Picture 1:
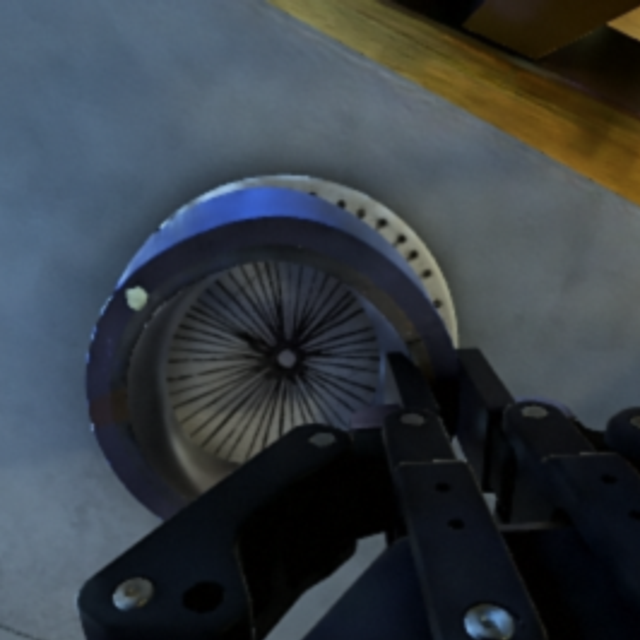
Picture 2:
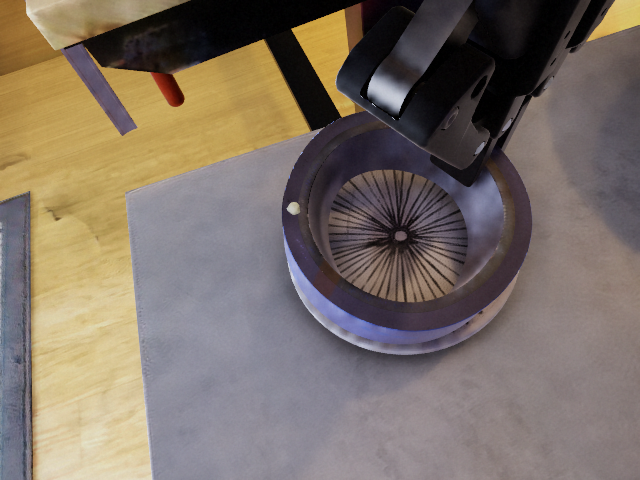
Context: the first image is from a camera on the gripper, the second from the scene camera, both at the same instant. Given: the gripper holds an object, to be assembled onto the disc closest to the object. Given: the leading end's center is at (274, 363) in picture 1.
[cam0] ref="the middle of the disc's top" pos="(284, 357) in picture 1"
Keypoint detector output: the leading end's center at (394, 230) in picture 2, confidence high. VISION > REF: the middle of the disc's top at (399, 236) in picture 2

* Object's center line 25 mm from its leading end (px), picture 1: (270, 405)
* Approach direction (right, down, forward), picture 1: [0.00, -0.30, 0.95]

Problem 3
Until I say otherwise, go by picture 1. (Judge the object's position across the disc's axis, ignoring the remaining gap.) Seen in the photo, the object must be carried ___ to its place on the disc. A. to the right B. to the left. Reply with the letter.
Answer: A
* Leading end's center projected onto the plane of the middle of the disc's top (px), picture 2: (394, 239)
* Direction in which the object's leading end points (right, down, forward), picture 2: [0.04, 0.37, 0.93]
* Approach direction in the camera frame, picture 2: [0.14, 0.48, 0.86]
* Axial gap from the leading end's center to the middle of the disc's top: 8.4 mm
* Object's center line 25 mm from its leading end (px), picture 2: (401, 204)
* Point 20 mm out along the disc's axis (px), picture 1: (283, 377)

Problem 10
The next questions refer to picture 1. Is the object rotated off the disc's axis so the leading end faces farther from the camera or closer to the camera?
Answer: Closer

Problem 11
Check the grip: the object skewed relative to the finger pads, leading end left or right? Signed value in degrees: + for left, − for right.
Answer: 0
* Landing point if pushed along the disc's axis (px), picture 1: (275, 355)

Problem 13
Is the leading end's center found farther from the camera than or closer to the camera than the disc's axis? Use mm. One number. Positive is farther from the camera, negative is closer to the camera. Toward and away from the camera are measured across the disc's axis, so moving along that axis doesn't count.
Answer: -0.3

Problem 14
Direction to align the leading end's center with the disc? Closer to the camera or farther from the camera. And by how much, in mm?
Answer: Farther, 0.3 mm

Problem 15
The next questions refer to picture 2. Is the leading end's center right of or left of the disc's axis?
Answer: Left

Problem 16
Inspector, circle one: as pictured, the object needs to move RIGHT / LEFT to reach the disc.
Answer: Right

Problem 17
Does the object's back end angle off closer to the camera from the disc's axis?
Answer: Yes

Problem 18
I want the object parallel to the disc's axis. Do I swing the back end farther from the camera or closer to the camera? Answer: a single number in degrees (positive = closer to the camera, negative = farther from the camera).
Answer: -7
